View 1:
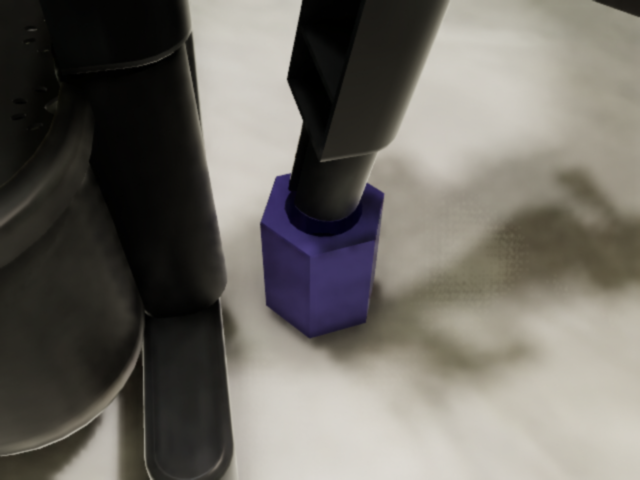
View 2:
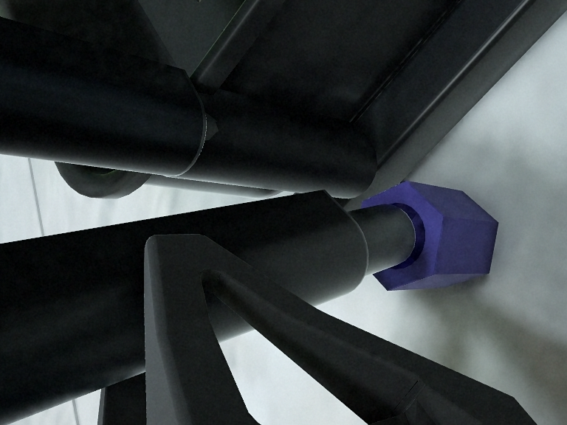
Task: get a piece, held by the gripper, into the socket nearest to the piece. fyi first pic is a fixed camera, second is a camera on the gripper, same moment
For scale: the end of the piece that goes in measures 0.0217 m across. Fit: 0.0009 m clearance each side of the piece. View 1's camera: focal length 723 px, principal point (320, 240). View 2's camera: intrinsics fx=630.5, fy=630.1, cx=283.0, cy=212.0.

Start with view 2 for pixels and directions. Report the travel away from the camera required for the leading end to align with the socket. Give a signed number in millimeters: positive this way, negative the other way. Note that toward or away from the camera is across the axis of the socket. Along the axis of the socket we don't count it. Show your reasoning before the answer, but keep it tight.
View 2: leading end at (389, 234), socket at (395, 235)
View 1: leading end at (323, 193), socket at (323, 207)
Let g be the gap along the axis, d the offset away from view 2's camera, and s the offset downward in view 2
s ≈ -0.5 mm
In view 2 it looks 2.2 mm out along the axis: 0.54 g + 0.84 d = 2.2
In view 1 it looks 3.9 mm out along the axis: 0.68 g - 0.62 d - 0.39 s = 3.9
Solving: g = 4.9 mm, d = -0.6 mm
So: 0.6
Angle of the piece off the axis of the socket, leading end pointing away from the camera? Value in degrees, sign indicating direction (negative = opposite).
1
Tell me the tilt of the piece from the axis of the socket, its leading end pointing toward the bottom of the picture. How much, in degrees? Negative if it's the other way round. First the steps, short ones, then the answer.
Leading end at (389, 234)
50 mm back along its center line: (296, 260)
If it were straight, that would be at (294, 228)
The difference has a component of 32.7 px toward the bottom of the picture
At about 3.46 px/mm, that's 32.7 / 3.46 = 9.5 mm
Its tail end leans asin(9.5 / 50) = 11° that way, so its leading end points toward the top of the picture
So: -11
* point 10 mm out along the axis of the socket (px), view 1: (324, 183)
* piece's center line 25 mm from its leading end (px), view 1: (340, 137)
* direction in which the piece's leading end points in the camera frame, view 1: [-0.18, 0.56, 0.81]
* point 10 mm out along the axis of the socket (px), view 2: (379, 234)
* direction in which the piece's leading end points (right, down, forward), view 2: [0.66, -0.13, 0.74]
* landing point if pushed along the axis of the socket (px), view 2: (397, 234)
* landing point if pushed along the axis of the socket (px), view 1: (323, 205)
